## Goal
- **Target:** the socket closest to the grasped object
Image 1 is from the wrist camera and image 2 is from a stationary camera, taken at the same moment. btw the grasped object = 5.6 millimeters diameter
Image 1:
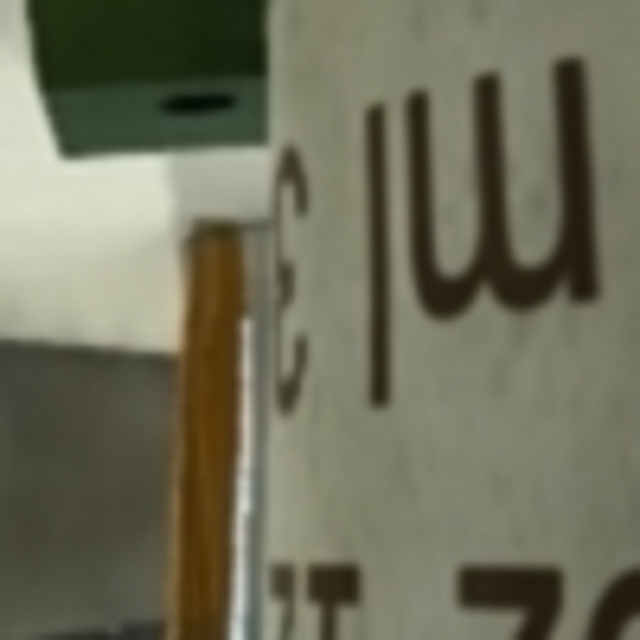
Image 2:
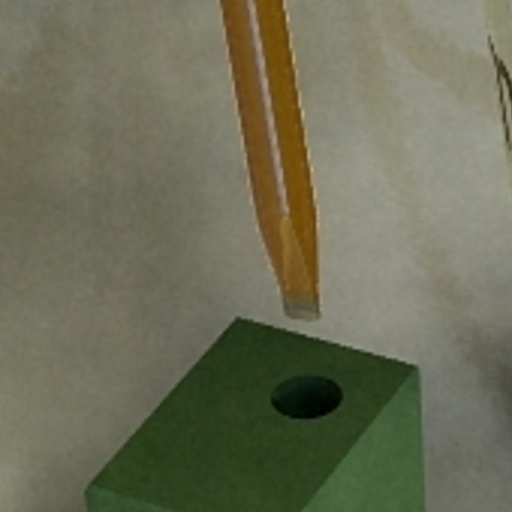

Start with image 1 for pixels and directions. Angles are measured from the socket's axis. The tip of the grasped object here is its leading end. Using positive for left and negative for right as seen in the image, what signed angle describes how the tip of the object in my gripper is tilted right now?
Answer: -7°
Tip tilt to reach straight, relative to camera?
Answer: 4° toward the camera.
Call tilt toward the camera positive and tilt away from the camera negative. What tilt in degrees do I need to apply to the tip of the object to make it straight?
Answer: +4°
